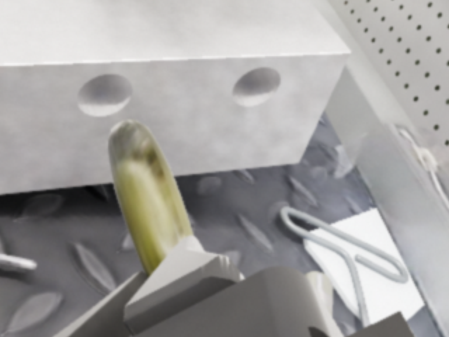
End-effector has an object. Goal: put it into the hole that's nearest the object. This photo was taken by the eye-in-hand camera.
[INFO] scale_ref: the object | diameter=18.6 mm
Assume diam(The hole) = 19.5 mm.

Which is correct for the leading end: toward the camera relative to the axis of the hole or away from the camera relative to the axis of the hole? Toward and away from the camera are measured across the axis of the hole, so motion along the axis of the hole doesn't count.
away
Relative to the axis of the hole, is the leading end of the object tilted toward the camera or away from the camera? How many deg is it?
toward, 9°
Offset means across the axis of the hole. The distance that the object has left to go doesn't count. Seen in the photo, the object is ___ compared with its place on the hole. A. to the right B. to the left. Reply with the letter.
A
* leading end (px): (125, 128)
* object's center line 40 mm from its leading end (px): (164, 238)
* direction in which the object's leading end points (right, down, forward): [-0.32, -0.70, 0.64]
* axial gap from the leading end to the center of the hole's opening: 12.6 mm
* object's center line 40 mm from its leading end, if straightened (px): (159, 228)
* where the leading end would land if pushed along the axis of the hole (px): (116, 102)
